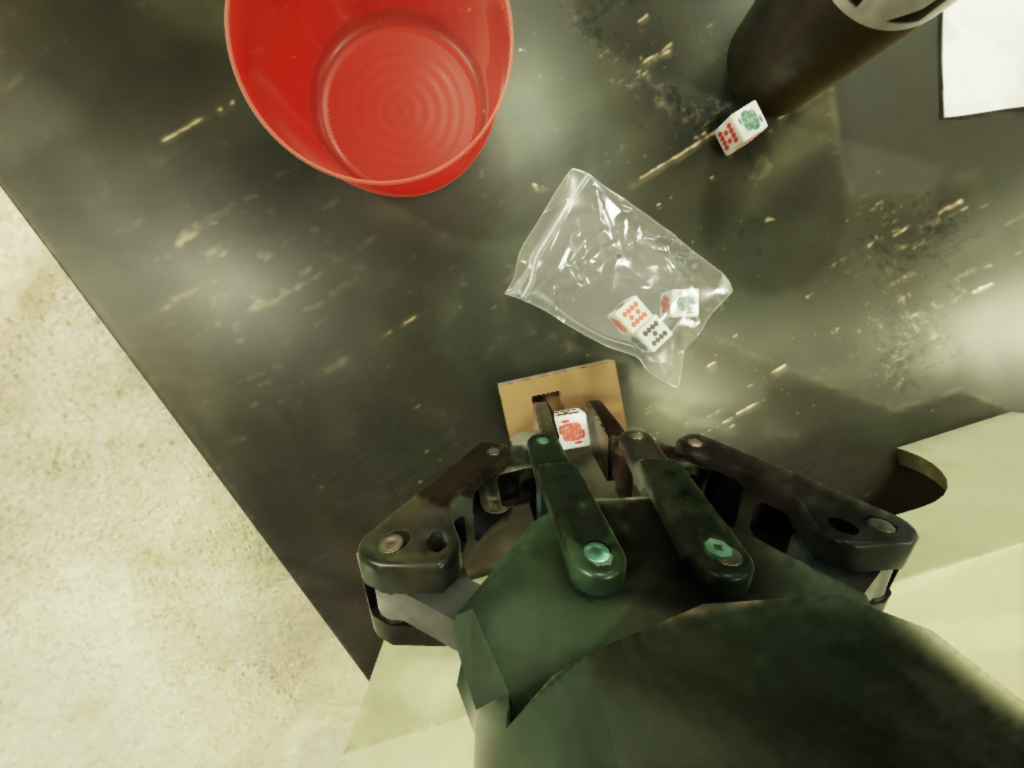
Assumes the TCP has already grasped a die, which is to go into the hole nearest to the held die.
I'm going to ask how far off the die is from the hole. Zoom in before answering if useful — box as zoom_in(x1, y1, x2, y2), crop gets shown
zoom_in(500, 360, 600, 460)
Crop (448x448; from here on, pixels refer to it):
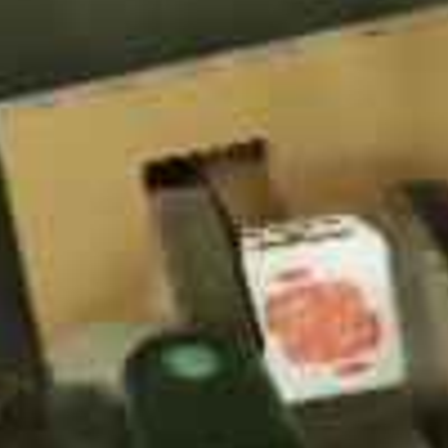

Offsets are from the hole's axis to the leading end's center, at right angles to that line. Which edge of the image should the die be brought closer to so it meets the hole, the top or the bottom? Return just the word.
top

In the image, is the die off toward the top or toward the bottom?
Bottom

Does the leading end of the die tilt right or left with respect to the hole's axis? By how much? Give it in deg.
0 deg

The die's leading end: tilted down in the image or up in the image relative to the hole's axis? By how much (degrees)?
Down, 1 deg

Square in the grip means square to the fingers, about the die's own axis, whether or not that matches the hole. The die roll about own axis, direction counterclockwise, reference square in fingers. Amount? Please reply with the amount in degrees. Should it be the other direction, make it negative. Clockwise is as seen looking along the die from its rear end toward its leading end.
8

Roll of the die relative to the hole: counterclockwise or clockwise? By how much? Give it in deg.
Clockwise, 3 deg

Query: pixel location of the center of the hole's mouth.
(220, 215)

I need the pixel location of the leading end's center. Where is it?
(295, 291)

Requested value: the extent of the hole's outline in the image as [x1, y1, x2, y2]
[140, 135, 298, 295]

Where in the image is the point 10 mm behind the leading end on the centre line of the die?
(313, 310)

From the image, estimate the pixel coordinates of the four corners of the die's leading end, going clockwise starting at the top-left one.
(214, 234), (353, 209), (375, 349), (237, 373)

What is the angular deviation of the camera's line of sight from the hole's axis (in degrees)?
13 deg

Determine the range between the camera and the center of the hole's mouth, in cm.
20.6 cm

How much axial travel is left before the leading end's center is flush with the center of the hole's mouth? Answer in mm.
Hard to tell from nearly end-on: probably 24 to 45 mm. A look from the side would help.

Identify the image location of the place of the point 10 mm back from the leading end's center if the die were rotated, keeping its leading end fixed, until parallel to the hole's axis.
(313, 312)

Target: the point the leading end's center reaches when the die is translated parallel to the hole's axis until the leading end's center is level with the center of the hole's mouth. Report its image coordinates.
(255, 245)
